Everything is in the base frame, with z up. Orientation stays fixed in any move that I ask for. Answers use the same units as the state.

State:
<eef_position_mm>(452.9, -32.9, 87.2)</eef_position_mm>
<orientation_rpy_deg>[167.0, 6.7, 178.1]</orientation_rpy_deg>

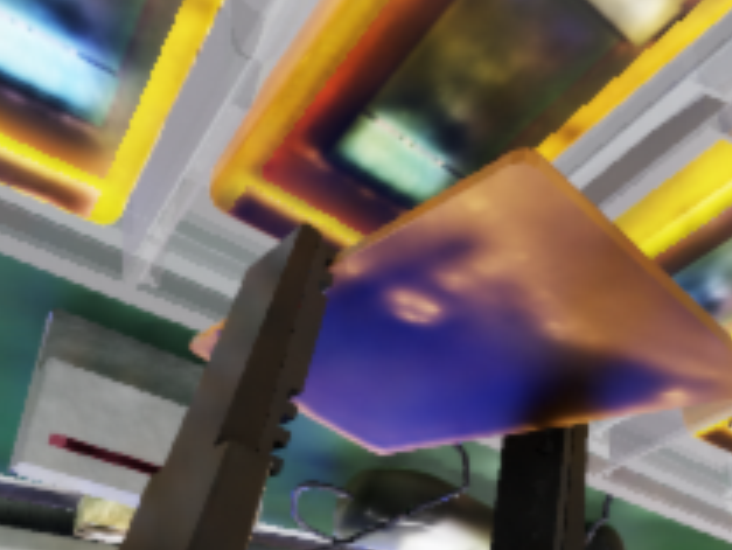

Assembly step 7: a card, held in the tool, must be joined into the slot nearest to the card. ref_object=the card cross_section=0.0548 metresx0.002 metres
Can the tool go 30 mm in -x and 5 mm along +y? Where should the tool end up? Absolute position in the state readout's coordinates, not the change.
(422.9, -27.9, 87.2)
